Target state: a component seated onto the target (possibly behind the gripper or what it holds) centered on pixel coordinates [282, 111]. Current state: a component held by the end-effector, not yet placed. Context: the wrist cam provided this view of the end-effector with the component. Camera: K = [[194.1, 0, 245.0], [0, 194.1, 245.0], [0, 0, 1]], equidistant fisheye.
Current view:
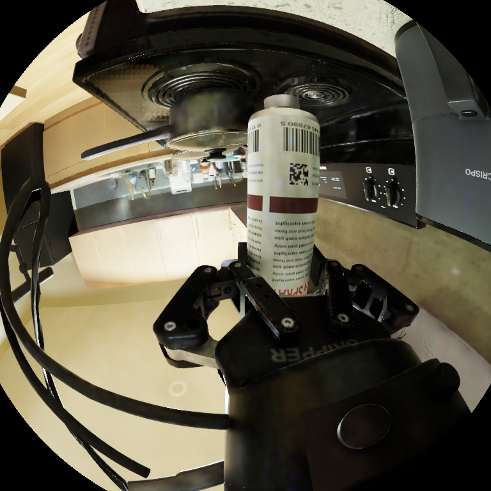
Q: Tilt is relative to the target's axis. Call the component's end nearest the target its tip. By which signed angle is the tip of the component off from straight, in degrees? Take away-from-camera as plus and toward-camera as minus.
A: +3°
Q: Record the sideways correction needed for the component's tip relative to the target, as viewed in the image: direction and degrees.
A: Left, 4°
